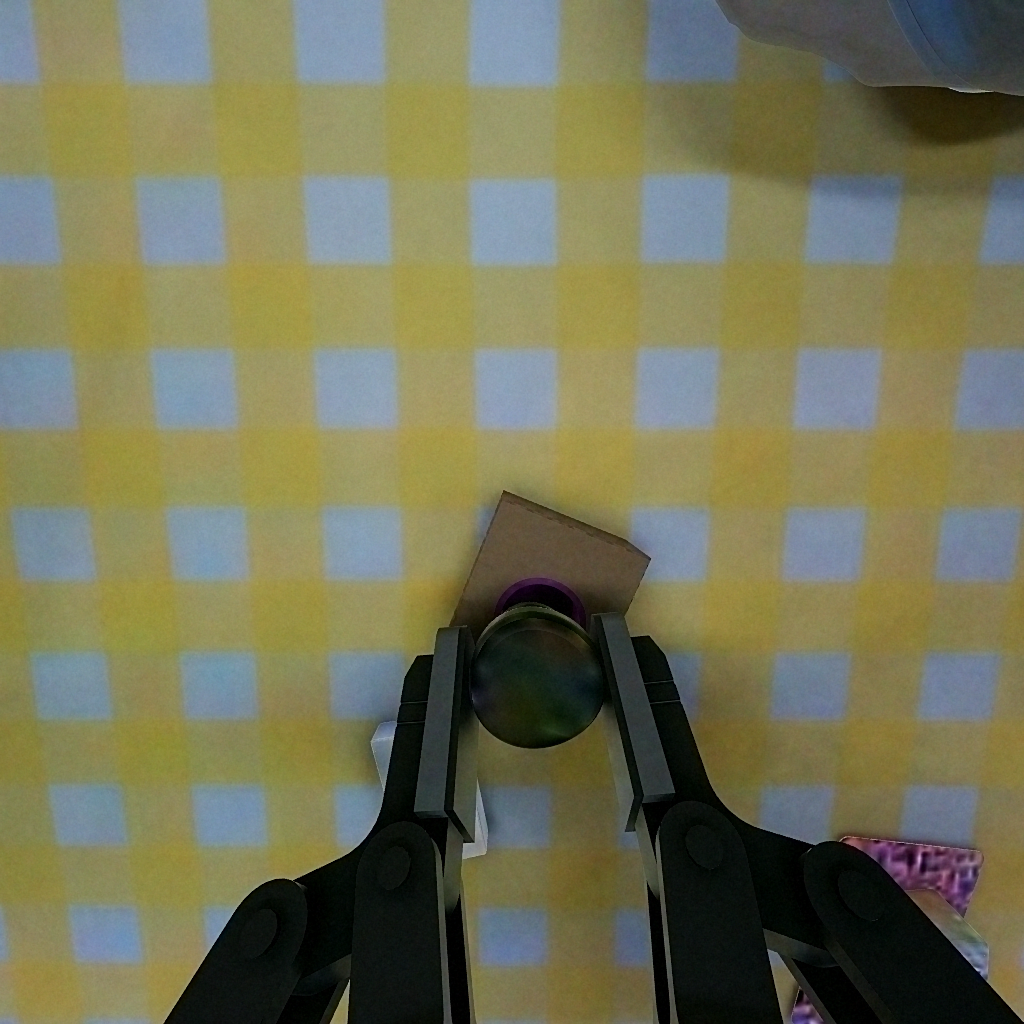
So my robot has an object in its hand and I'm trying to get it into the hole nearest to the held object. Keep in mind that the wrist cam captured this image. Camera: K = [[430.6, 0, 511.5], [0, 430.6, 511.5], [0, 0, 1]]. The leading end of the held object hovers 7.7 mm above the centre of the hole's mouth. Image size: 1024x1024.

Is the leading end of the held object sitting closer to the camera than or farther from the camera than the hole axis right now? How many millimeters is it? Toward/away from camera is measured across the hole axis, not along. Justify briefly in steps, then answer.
Leading end at [532, 637], hole at [539, 621]
Gap along the axis ≈ 7.7 mm
Pushed straight in, it lands at [530, 626]
Its miss has a component of 3.6 px farther from the camera
Scale that way ≈ 3.25 px/mm
Offset = 3.6 / 3.25 = 1.1 mm
=> 1.1 mm farther
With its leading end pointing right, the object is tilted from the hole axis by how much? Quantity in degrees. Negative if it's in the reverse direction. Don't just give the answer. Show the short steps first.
Leading end at [532, 637]
20 mm back along its center line: [533, 667]
If it were straight, that would be at [535, 673]
The difference has a component of 1.8 px left
At about 4.32 px/mm, that's 1.8 / 4.32 = 0.4 mm
Its rear end leans asin(0.4 / 20) = 1° that way, so its leading end points right
=> 1
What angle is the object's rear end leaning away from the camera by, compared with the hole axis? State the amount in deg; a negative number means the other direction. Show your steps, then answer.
Leading end at [532, 637]
20 mm back along its center line: [533, 667]
If it were straight, that would be at [535, 673]
The difference has a component of 5.7 px closer to the camera
At about 4.09 px/mm, that's 5.7 / 4.09 = 1.4 mm
Its rear end leans asin(1.4 / 20) = 4° that way, so its leading end points farther from the camera
=> -4
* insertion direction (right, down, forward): [0.00, -0.12, 0.99]
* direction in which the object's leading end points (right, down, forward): [0.03, -0.06, 1.00]
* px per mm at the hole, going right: 3.4
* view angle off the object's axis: 20 degrees
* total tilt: 4 degrees
